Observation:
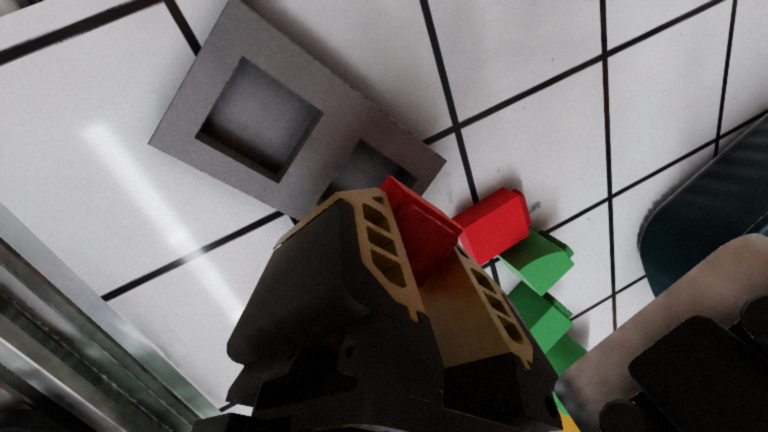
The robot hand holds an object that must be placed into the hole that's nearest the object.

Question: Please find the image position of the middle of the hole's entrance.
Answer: (368, 191)
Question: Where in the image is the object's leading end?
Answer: (394, 223)
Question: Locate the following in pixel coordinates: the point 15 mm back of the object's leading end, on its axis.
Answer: (406, 240)
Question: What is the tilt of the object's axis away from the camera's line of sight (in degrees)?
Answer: 32.7
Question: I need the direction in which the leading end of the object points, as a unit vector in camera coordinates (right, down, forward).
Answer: [-0.30, -0.41, 0.86]
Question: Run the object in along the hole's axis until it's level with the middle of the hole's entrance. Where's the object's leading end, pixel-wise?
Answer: (375, 201)
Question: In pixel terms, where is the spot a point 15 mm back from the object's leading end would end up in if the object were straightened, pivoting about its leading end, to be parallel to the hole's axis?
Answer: (407, 239)
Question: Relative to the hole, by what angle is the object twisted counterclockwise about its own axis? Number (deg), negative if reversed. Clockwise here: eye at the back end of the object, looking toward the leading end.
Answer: -0.7
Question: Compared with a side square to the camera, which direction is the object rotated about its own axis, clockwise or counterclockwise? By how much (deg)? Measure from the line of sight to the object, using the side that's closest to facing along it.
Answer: 18.6° counterclockwise
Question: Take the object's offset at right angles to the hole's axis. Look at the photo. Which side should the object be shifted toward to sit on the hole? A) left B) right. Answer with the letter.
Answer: A
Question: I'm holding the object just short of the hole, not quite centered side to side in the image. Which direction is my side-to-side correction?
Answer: Leftward.
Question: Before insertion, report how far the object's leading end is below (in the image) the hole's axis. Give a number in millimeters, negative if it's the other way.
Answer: +5.6
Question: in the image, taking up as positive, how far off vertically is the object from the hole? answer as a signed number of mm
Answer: -5.6 mm
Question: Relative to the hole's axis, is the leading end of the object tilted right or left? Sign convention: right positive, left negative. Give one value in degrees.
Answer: +0.9
